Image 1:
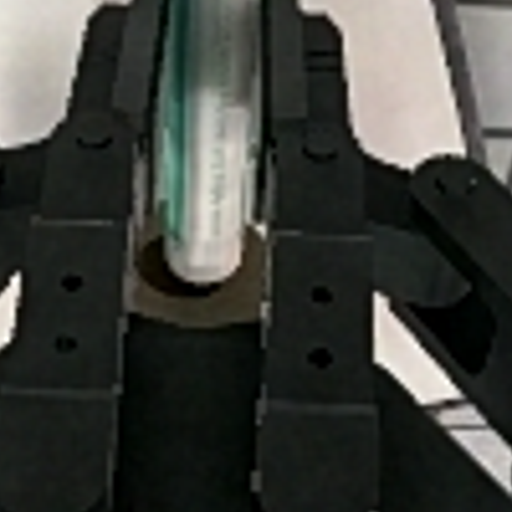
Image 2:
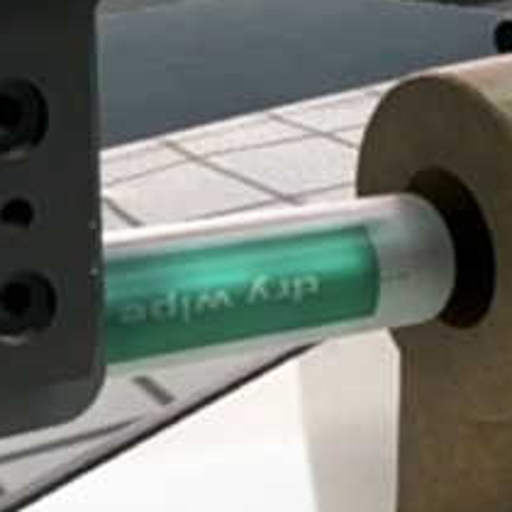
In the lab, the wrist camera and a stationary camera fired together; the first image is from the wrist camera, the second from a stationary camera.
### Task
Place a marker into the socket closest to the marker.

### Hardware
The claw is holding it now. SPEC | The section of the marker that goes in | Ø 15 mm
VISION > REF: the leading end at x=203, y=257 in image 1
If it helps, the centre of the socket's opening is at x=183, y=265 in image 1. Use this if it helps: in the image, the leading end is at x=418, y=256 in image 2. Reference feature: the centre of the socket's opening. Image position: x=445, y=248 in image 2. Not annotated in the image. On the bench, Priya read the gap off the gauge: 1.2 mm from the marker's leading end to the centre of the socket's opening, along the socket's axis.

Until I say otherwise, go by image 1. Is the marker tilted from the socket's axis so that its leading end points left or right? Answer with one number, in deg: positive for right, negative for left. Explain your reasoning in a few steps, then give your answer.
Leading end at x=203, y=257
50 mm back along its center line: x=212, y=73
If it were straight, that would be at x=235, y=56
The difference has a component of 20.7 px left
At about 5.74 px/mm, that's 20.7 / 5.74 = 3.6 mm
Its back end leans asin(3.6 / 50) = 4° that way, so its leading end points right
So: 4
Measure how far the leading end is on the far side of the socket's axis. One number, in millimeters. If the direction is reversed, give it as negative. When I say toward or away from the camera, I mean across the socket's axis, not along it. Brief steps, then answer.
Image 1: leading end at x=203, y=257, socket at x=183, y=265
Image 2: leading end at x=418, y=256, socket at x=445, y=248
Let g be the gap along the axis, d the offset away from image 1's camera, and s the offset to the right in image 1
s ≈ 3.6 mm
In image 1 it looks 2.2 mm out along the axis: 0.71 g + 0.7 d - 0.01 s = 2.2
In image 2 it looks 0.2 mm across the axis (down is positive): 0.89 d - 0.45 s = 0.2
Solving: g = 1.1 mm, d = 2.0 mm
So: 2.0
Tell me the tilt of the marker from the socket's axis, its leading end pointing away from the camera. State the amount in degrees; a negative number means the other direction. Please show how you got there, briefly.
If it were straight, the marker would be seen about 46° from end-on
It's seen about 39° from end-on
Its back end leans 46 - 39 = 7° closer to the camera, so its leading end points farther from the camera
So: 7
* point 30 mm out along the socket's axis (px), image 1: x=200, y=152
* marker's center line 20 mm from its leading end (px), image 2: x=271, y=280
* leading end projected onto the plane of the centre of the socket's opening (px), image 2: x=427, y=254
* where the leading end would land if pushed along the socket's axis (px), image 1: x=202, y=261
